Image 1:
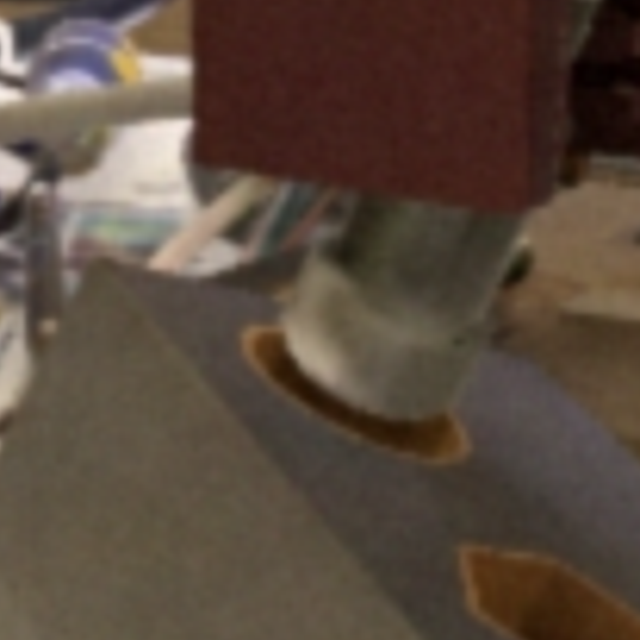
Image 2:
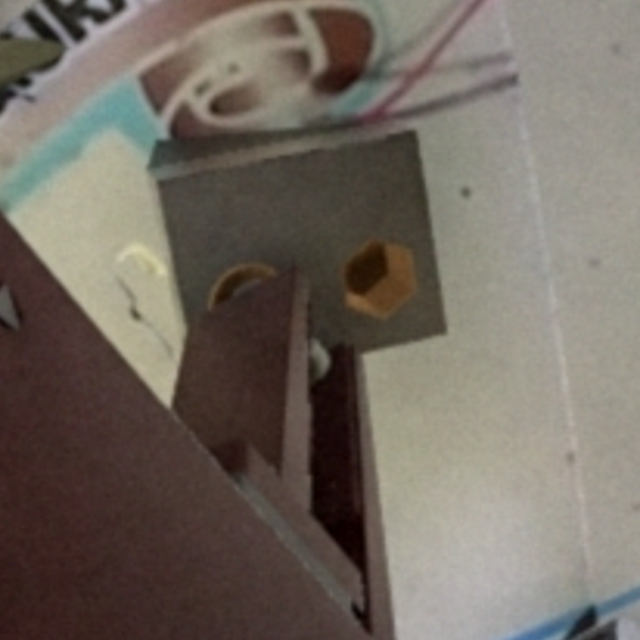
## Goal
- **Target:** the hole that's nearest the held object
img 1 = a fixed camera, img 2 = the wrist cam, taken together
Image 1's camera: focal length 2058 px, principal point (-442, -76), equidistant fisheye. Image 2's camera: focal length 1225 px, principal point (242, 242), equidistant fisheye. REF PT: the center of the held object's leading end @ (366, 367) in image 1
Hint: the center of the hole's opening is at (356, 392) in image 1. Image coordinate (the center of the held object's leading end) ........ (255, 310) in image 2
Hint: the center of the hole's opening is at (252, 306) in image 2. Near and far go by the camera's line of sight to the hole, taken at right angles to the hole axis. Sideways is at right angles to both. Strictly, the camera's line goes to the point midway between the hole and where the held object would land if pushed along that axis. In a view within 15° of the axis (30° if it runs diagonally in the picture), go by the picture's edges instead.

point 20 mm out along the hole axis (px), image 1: (499, 104)
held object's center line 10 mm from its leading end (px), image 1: (432, 232)
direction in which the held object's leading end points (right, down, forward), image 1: [-0.23, 0.89, 0.40]
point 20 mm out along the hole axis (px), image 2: (272, 331)
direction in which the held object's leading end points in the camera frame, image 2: [-0.31, -0.27, 0.91]
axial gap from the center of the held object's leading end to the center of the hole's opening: 0.0019 m
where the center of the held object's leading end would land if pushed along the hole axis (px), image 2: (253, 308)
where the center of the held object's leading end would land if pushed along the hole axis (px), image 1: (353, 393)

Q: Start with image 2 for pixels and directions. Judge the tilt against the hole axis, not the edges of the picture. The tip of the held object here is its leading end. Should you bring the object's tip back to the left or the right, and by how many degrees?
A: The right, 9°

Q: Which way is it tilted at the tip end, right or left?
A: left

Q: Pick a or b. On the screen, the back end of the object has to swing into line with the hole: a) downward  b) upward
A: b

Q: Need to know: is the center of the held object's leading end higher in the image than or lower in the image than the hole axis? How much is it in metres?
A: lower, 0.0004 m
